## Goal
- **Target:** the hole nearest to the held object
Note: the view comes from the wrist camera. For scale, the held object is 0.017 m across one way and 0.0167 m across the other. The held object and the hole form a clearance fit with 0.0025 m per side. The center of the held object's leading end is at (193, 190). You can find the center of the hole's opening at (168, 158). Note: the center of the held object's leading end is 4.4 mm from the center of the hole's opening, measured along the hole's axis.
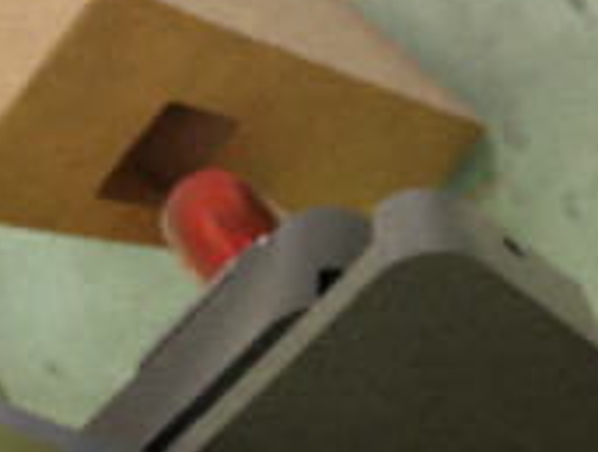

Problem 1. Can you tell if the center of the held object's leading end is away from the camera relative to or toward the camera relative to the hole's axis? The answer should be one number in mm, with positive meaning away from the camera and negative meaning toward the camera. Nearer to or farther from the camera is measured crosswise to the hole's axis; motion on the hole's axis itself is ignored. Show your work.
Leading end at (193, 190), hole at (168, 158)
Gap along the axis ≈ 4.4 mm
Pushed straight in, it lands at (179, 174)
Its miss has a component of 19.0 px away from the camera
Scale that way ≈ 2.94 px/mm
Offset = 19.0 / 2.94 = 6.5 mm
=> 6.5

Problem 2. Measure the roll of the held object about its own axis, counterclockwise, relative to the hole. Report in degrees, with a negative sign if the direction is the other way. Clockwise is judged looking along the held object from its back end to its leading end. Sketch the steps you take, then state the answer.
Across its leading end, its midline runs from (173, 209) to (213, 171)
Matched to the hole, that would run from (176, 209) to (211, 171)
So it's rolled about 12° clockwise
=> -12

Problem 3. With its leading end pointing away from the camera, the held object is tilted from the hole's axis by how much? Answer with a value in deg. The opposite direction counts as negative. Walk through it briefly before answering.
If it were straight, the held object would be seen about 61° from end-on
It's seen about 69° from end-on
Its back end leans 69 - 61 = 8° away from the camera, so its leading end points toward the camera
=> -8
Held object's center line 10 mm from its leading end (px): (229, 231)
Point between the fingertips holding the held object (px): (325, 320)
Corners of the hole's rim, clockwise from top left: (169, 99), (242, 120), (168, 210), (91, 196)
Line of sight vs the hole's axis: 59 degrees
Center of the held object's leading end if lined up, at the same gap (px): (183, 175)
